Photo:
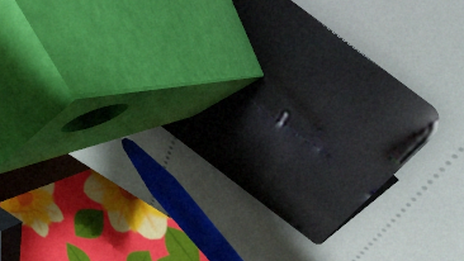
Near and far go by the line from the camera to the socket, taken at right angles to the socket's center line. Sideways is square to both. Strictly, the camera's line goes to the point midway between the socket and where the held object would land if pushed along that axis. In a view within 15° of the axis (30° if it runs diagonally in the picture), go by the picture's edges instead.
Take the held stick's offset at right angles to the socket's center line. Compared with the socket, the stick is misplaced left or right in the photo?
Right
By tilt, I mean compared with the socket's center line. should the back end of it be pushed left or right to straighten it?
left
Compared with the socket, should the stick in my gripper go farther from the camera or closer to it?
It should go closer to the camera.
